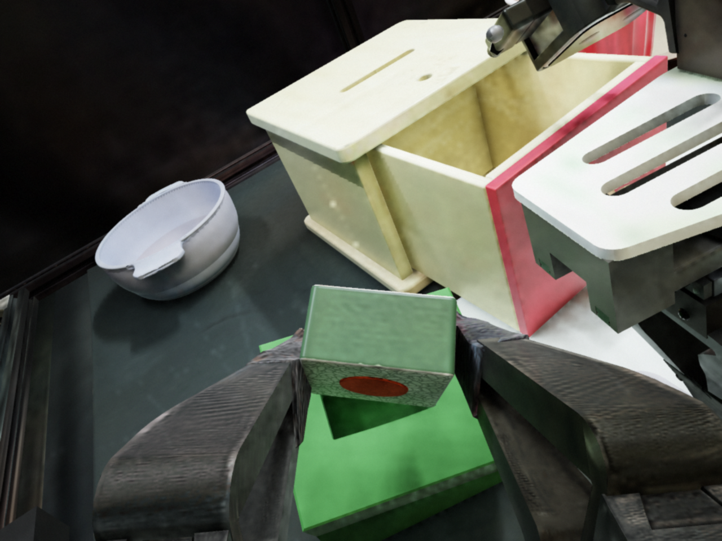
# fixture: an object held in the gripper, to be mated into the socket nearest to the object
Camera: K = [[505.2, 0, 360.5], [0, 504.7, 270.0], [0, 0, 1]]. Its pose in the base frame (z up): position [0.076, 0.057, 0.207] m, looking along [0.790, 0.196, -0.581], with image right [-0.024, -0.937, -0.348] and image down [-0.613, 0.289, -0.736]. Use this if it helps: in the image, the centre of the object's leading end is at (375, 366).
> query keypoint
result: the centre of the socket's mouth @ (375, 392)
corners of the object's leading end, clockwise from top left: (320, 327), (437, 339), (434, 408), (310, 394)
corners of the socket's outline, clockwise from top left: (315, 379), (414, 347), (438, 406), (333, 441)
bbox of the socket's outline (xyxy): [315, 347, 438, 441]
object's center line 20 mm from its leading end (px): (376, 347)
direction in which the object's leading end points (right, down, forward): [0.01, 0.43, 0.90]
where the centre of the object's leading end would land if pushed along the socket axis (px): (376, 393)
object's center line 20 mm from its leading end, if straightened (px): (374, 342)
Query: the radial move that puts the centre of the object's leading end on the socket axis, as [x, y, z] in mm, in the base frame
[0.3, 0.1, 0.1]
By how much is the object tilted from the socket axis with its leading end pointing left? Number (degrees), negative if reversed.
+1
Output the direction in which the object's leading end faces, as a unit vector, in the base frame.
[0.45, 0.29, -0.85]
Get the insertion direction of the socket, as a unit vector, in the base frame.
[0.38, 0.28, -0.88]
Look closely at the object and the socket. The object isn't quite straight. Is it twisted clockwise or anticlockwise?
clockwise
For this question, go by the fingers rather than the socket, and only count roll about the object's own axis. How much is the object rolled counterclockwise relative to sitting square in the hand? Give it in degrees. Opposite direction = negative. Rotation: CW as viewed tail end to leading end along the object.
-11
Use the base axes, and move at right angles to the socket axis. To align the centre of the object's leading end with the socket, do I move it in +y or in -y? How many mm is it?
0 mm
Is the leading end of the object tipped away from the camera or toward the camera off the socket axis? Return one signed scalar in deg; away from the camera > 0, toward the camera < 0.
+4
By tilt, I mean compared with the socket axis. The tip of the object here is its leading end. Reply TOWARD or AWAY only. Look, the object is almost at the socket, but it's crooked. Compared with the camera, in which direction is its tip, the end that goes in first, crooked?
AWAY
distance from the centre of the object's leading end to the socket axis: 0 mm
